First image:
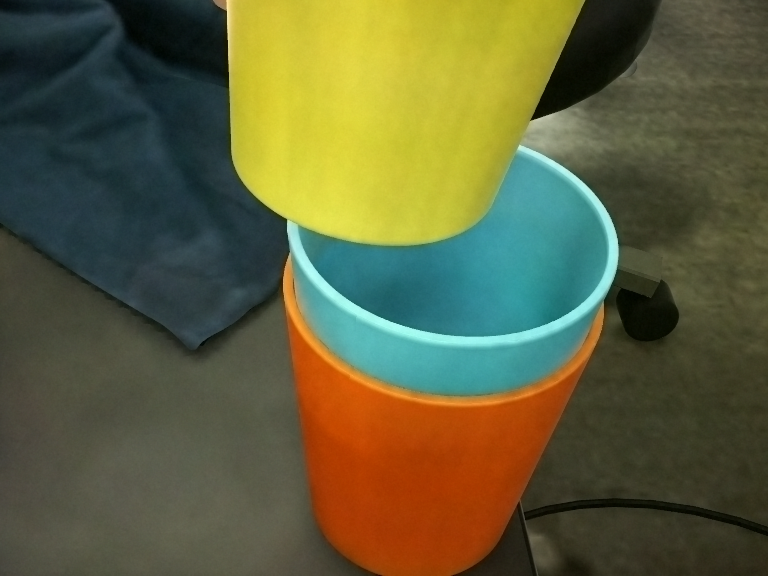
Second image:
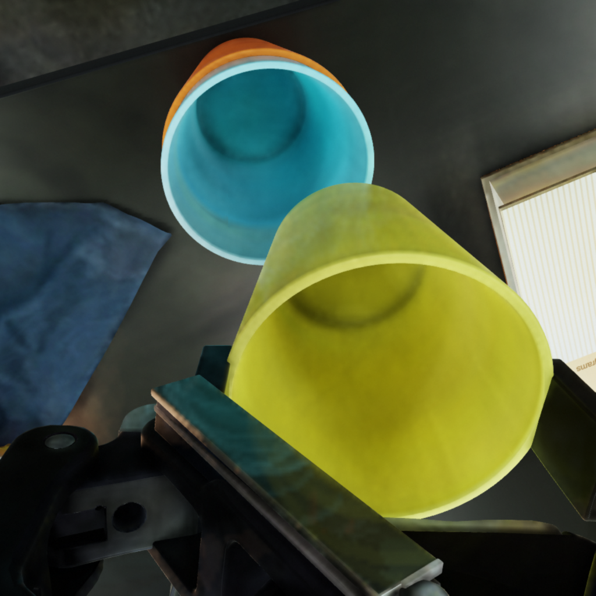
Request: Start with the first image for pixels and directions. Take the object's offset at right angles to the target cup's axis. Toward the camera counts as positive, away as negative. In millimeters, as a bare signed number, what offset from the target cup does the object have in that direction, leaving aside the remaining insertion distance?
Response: 24
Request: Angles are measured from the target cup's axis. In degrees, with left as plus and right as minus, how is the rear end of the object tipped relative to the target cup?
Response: -4°
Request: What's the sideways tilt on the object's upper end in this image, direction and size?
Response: Right, 4°
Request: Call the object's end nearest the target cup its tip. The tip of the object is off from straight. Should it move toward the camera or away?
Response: away
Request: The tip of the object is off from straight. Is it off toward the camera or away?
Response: toward
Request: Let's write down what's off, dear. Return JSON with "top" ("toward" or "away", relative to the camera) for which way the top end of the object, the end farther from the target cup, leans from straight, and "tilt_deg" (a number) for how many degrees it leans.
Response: {"top": "away", "tilt_deg": 6}
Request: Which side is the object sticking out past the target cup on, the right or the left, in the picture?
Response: left
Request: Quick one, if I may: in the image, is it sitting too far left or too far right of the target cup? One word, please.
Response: left
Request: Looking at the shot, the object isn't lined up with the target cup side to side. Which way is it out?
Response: Left
